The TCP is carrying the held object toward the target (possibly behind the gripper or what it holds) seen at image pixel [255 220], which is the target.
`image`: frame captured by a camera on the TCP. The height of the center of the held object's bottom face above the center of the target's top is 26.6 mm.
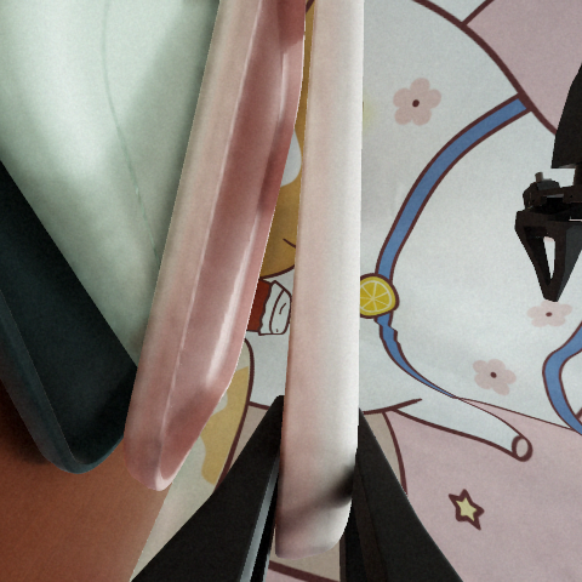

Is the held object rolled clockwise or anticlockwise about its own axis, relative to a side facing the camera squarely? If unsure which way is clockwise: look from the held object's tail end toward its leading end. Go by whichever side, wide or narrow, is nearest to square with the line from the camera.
clockwise
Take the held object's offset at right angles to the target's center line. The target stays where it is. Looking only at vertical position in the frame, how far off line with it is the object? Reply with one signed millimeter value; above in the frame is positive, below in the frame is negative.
+1.7 mm
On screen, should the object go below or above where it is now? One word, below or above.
below
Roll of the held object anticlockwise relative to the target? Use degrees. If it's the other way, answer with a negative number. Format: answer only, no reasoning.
-19.6
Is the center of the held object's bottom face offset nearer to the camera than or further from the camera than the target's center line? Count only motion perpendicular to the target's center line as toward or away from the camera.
nearer
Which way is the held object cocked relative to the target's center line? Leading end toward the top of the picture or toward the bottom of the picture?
down
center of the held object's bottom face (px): (302, 228)
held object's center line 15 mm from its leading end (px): (331, 229)
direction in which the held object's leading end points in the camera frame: [-0.99, -0.07, 0.08]
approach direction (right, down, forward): [-0.97, -0.24, 0.04]
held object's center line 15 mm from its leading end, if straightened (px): (330, 235)
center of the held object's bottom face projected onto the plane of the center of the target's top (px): (251, 216)
